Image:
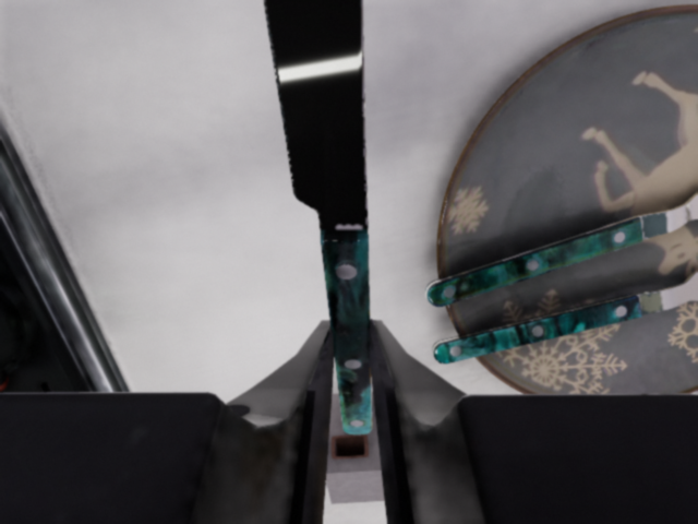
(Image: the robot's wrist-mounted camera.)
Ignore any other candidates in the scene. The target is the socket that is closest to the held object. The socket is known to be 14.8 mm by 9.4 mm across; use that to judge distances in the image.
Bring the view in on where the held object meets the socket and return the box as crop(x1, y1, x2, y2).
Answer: crop(290, 350, 400, 460)
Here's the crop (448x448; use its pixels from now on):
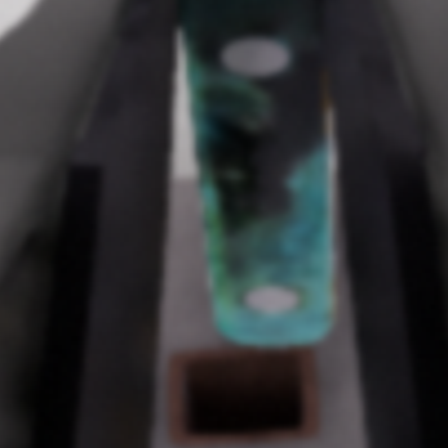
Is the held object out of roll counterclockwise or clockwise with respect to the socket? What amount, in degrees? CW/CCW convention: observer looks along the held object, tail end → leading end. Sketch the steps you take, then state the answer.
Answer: Across its leading end, its midline runs from (238, 317) to (312, 317)
Matched to the socket, that would run from (238, 319) to (312, 314)
So it's rolled about 3° clockwise
=> Clockwise, 3 degrees
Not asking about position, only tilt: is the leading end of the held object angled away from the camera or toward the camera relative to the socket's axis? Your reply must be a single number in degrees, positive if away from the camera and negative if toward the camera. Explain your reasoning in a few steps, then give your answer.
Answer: Leading end at (275, 317)
50 mm back along its center line: (259, 75)
If it were straight, that would be at (258, 71)
The difference has a component of 4.2 px toward the camera
At about 9.6 px/mm, that's 4.2 / 9.6 = 0.4 mm
Its tail end leans asin(0.4 / 50) = 0° that way
=> 0
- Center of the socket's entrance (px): (242, 394)
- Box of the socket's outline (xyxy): [181, 352, 305, 437]
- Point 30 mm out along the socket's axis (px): (230, 279)
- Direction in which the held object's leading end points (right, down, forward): [0.04, 0.71, 0.70]
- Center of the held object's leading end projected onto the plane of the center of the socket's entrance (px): (281, 406)
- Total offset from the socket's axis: 5.0 mm
